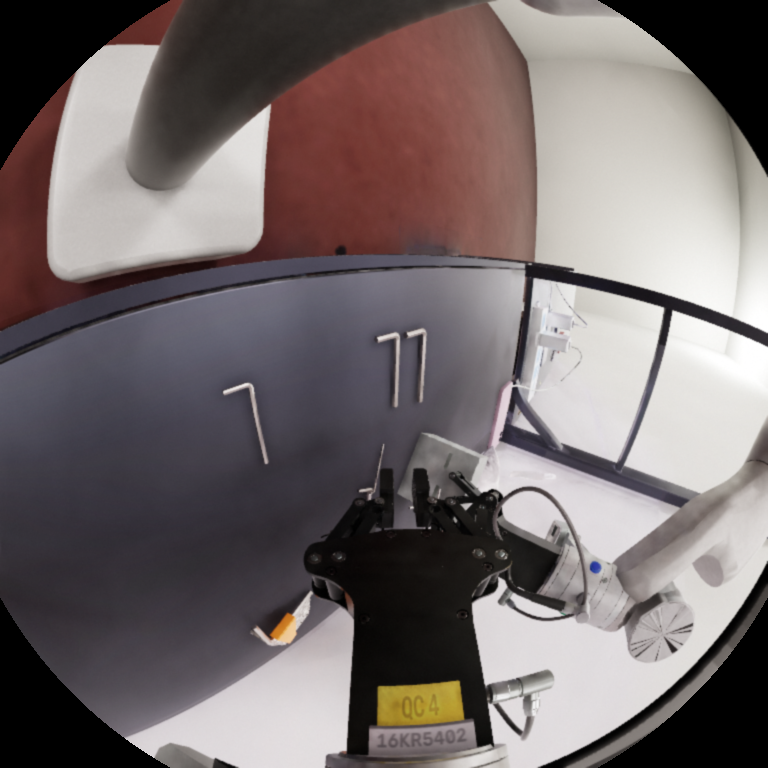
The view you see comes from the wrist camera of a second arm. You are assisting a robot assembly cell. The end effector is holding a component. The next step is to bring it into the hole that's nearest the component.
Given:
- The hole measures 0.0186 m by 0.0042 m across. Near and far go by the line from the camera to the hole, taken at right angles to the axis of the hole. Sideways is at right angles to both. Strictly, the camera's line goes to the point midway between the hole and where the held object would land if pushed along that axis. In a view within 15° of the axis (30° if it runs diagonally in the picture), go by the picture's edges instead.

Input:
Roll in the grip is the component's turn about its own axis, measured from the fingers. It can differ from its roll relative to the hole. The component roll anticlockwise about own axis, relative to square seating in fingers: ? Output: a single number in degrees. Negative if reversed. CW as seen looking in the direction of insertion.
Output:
14
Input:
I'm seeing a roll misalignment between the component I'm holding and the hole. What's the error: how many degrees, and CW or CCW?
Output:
13° CCW
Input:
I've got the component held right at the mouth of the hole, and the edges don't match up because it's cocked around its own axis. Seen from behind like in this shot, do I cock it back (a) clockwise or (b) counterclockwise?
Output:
a
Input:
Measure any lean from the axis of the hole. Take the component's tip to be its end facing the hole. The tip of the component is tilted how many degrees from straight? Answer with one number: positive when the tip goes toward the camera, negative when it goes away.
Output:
+3°
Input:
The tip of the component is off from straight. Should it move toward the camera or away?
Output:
away
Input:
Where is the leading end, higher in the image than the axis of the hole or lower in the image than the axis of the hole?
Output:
lower
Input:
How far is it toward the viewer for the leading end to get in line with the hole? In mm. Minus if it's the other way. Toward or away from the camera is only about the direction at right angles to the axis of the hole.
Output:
-5
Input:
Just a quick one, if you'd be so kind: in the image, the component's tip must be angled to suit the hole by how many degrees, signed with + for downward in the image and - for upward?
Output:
-4°
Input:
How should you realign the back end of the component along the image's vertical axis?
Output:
Tilt it down
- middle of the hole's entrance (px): (434, 492)
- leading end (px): (438, 496)
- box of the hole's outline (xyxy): [430, 484, 439, 501]
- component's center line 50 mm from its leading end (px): (414, 499)
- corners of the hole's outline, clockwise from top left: (436, 484), (439, 486), (433, 501), (430, 499)
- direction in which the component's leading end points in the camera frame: [0.62, 0.23, 0.75]
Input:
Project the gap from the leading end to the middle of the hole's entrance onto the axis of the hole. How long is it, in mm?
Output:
Unclear from this far: probably 0 to 27 mm. A closer look would help.
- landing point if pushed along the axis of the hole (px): (439, 495)
